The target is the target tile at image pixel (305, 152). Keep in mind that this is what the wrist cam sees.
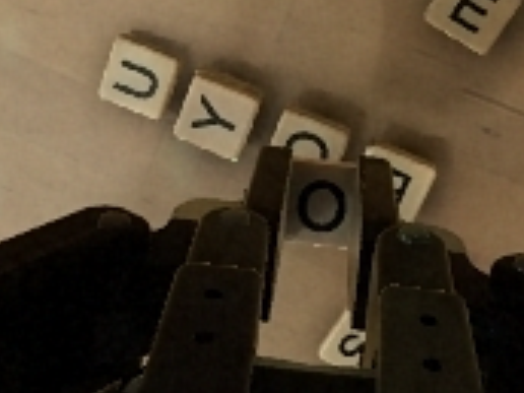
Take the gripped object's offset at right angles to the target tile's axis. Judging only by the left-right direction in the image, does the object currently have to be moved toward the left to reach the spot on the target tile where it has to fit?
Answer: Yes
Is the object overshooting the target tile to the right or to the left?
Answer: right
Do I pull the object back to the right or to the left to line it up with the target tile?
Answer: left
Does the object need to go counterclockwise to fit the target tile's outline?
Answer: No
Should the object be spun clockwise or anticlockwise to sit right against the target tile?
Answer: clockwise
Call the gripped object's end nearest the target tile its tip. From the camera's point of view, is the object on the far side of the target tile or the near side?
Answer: The near side
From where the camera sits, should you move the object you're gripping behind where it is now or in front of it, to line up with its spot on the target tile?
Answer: Behind
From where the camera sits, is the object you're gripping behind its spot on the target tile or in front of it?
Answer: In front
